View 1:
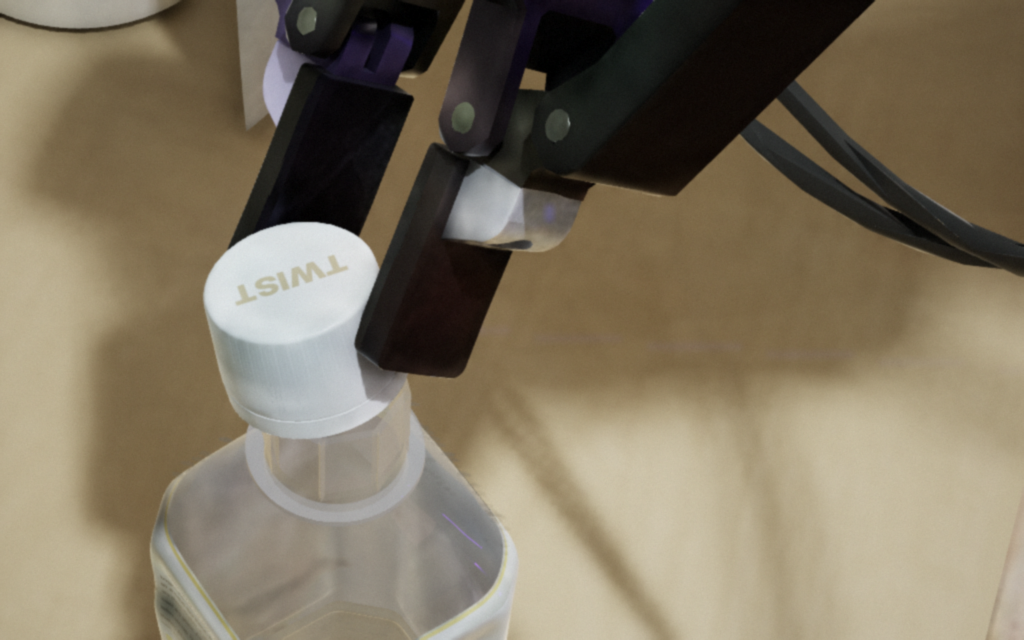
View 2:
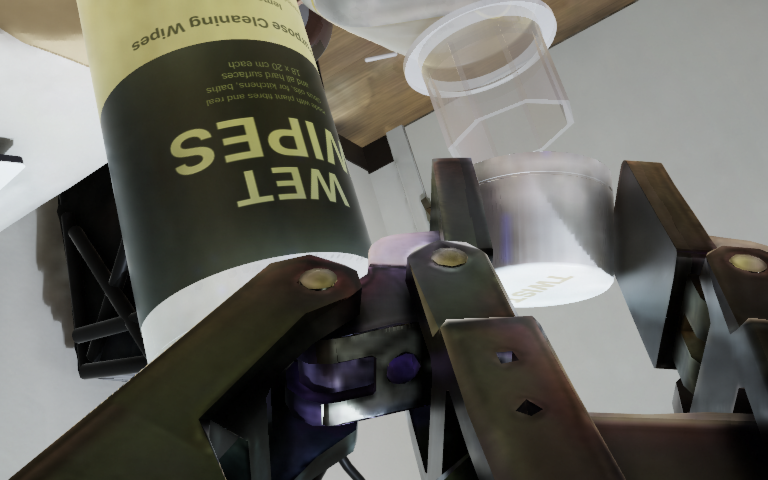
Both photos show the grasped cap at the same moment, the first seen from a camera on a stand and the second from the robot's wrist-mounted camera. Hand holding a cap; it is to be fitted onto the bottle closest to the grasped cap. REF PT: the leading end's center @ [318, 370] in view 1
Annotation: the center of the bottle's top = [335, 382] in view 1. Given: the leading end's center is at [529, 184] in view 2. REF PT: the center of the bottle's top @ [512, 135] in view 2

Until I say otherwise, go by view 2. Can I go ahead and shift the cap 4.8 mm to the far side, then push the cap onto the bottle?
Not yet. That move goes the wrong way. Tilt the cap's rear end 15° right, pivoting on its leading end. Shift the cap 4.8 mm to the near side. Then slide it straight on.
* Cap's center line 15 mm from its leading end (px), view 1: [299, 307]
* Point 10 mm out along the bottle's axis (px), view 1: [335, 349]
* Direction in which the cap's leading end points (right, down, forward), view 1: [0.16, 0.71, 0.69]
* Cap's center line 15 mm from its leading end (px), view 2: [534, 255]
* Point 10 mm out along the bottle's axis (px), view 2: [529, 178]
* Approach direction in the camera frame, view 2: [-0.27, -0.89, 0.37]
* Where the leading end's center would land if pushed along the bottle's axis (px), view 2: [514, 145]
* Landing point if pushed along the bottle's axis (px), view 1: [318, 400]
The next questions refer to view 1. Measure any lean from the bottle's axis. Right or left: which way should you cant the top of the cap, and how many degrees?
Right, 12 degrees
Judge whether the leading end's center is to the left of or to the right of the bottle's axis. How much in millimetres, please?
3.0 mm left
